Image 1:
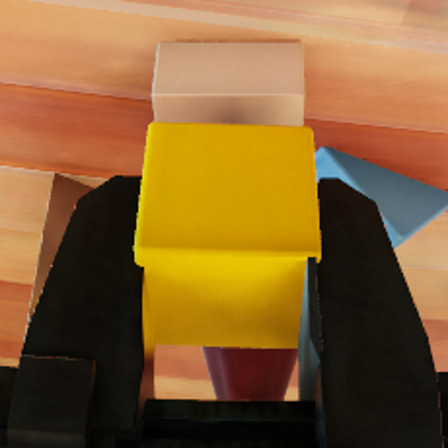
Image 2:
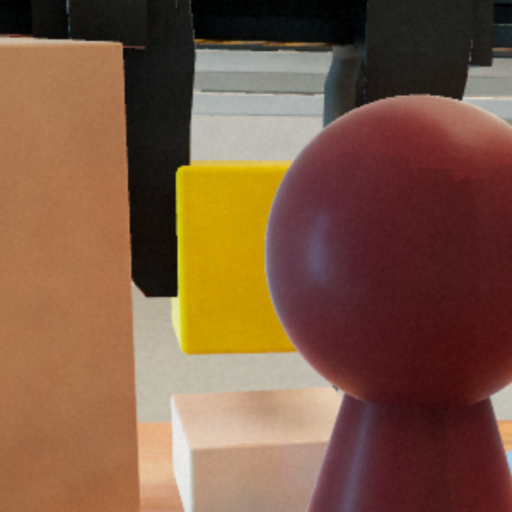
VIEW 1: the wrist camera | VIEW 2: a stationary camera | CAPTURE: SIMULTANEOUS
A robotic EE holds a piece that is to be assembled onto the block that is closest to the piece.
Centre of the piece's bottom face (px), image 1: (229, 175)
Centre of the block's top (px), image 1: (229, 143)
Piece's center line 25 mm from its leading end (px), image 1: (226, 289)
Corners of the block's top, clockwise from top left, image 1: (149, 94), (306, 95), (299, 186), (162, 184)
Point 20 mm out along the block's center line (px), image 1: (226, 230)
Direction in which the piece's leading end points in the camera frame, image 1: [0.00, -0.66, 0.75]
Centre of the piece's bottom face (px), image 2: (264, 339)
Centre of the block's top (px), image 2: (266, 414)
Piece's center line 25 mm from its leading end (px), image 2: (262, 184)
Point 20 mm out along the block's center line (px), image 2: (266, 294)
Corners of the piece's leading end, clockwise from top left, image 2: (172, 328), (335, 325), (365, 351), (180, 356)
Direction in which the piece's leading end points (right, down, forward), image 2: [-0.01, 0.98, 0.22]
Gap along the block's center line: 11 mm
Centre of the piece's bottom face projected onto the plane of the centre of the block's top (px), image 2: (264, 405)
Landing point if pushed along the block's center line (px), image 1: (230, 127)
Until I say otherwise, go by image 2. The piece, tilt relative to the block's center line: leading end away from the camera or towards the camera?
Towards
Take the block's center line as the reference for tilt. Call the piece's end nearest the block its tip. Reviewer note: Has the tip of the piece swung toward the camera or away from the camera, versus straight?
The tip has swung 5.5° toward the camera.
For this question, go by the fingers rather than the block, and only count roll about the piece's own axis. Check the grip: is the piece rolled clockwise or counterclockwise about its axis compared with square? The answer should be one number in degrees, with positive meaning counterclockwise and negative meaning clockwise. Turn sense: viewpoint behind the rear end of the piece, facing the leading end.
-1.5
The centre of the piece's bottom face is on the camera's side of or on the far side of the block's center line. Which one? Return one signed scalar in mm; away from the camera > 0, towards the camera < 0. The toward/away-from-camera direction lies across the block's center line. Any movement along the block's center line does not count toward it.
+5
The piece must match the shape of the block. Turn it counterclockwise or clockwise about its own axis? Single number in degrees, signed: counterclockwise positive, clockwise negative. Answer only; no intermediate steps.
+2.5
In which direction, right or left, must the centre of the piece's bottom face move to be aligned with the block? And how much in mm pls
0 mm
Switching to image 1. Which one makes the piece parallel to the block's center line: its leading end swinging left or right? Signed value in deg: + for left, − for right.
-0.4
